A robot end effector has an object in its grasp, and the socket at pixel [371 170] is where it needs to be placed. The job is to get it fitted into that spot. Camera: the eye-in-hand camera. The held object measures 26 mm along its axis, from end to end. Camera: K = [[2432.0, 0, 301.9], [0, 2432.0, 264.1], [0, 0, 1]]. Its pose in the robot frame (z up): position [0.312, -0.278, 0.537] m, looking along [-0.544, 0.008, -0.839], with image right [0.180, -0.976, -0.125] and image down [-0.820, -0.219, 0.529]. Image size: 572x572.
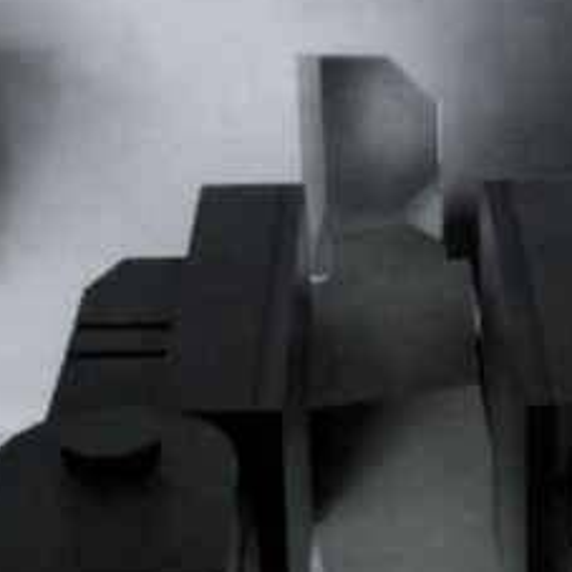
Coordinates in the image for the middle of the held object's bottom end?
[402, 321]

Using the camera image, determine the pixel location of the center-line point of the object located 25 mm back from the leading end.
[409, 522]

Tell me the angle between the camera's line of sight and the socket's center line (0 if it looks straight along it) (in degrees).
30.4 degrees

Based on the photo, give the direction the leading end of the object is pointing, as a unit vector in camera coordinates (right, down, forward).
[0.02, -0.51, 0.86]

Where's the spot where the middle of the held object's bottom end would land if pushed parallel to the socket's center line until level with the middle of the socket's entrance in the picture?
[405, 299]

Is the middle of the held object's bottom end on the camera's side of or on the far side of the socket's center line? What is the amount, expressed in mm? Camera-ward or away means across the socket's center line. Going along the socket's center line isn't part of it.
Far side, 10.6 mm

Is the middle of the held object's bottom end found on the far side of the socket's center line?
Yes

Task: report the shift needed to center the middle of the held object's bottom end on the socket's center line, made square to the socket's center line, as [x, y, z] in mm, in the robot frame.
[10.4, 4.7, 0.0]

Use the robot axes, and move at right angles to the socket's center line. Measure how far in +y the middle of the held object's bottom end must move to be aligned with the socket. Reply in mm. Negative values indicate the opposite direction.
+4.7

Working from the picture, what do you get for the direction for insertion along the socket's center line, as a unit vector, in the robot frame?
[0.00, 0.00, -1.00]

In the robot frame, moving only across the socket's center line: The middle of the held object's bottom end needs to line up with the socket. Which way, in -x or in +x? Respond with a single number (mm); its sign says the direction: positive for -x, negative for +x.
-10.4

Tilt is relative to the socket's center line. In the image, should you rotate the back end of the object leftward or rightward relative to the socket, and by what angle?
Leftward, 6.0°

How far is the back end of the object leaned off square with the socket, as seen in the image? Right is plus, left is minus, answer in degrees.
6.0°

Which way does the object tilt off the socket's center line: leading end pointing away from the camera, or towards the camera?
Away

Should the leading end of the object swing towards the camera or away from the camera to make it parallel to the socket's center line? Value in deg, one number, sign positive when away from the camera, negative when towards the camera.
-2.6
